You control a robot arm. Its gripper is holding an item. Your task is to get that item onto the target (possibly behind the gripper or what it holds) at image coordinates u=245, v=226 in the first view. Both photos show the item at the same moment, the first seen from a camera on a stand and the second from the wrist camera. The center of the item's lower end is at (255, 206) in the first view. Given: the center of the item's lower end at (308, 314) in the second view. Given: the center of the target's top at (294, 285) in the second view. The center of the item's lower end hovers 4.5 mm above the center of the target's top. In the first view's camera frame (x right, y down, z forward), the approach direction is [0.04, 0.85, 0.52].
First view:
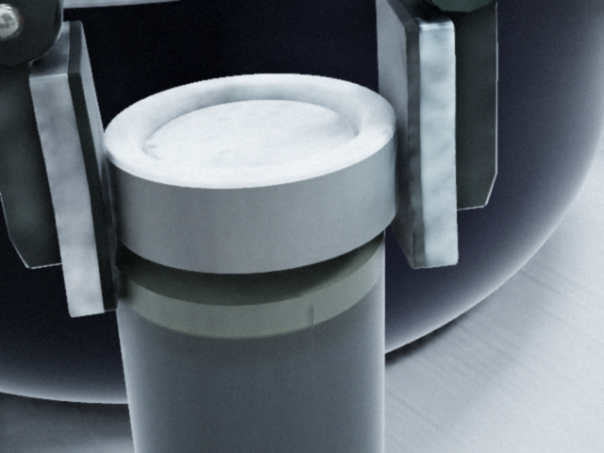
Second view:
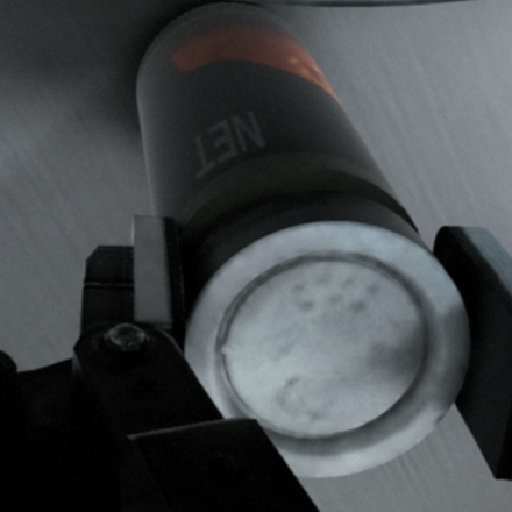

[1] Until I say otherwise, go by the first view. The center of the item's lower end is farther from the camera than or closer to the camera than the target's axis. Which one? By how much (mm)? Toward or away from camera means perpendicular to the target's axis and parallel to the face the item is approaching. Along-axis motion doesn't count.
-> 2.2 mm closer
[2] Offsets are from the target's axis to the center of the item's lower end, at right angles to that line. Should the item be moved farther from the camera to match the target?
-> Yes
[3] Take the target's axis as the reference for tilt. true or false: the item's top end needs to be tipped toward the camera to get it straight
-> true
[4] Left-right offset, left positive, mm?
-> -1.6 mm
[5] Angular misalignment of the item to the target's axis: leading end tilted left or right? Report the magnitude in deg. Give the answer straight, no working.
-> 1° right
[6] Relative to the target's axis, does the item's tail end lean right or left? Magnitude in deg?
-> 1° left
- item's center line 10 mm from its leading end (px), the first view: (250, 141)
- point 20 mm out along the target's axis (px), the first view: (236, 102)
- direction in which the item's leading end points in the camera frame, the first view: [0.06, 0.90, 0.44]
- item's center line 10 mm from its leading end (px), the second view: (321, 347)
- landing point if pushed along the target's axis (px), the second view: (302, 298)
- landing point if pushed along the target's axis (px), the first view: (257, 233)
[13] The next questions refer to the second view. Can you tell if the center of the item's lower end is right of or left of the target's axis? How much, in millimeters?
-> 0.5 mm right
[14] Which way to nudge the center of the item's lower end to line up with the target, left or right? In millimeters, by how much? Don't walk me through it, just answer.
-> 0.5 mm left
